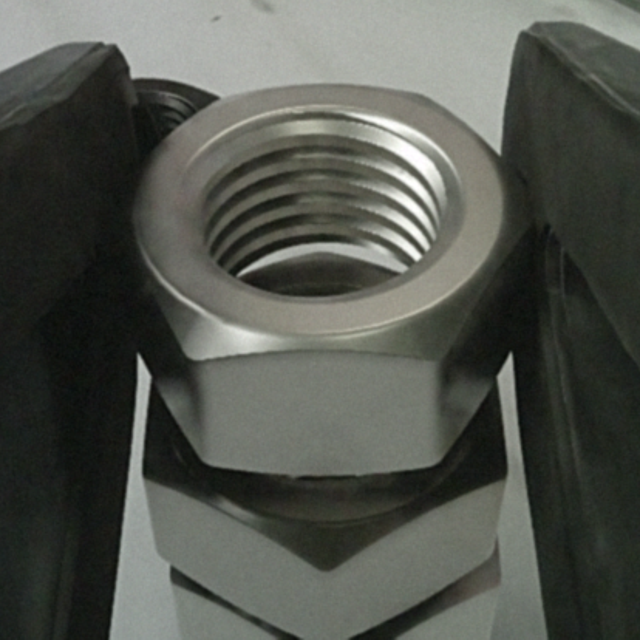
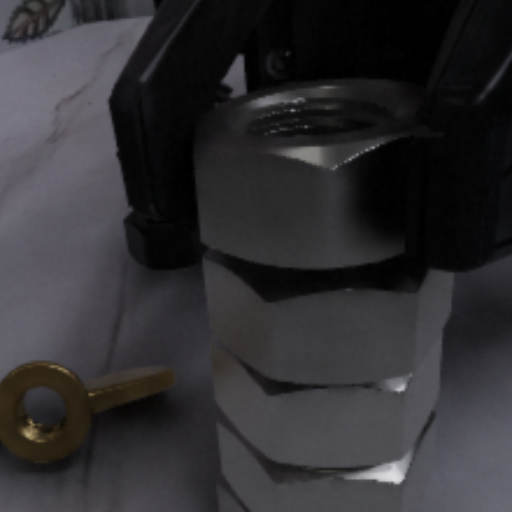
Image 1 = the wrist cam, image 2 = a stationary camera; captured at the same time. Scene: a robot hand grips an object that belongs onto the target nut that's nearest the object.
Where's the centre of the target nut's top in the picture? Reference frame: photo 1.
(321, 375)

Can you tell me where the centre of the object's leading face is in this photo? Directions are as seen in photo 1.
(324, 330)

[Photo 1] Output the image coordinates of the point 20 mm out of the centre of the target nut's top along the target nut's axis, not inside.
(317, 144)

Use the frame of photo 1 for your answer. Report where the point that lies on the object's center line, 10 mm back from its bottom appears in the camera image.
(319, 220)

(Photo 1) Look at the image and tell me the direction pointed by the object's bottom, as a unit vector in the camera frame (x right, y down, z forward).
[0.04, 0.74, 0.67]

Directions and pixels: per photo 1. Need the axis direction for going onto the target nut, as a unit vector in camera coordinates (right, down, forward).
[0.02, 0.74, 0.67]

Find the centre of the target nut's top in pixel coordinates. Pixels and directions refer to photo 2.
(323, 236)

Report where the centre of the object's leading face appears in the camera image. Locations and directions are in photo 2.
(314, 219)

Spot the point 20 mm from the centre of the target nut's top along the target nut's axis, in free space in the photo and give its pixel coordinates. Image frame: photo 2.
(320, 50)

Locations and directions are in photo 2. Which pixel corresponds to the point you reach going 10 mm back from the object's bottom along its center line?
(314, 128)

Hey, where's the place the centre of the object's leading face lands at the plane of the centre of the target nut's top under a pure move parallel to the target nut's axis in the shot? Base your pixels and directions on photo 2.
(315, 242)

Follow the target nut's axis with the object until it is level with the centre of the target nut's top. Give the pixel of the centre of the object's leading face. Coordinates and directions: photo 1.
(324, 356)

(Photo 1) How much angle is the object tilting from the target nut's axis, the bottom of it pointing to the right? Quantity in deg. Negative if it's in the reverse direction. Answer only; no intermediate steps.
1

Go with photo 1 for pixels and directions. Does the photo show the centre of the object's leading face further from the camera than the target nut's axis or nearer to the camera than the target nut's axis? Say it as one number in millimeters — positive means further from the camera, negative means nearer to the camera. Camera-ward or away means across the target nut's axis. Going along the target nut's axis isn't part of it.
1.6

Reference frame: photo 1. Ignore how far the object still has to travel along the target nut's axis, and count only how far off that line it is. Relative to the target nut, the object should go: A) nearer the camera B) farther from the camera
A
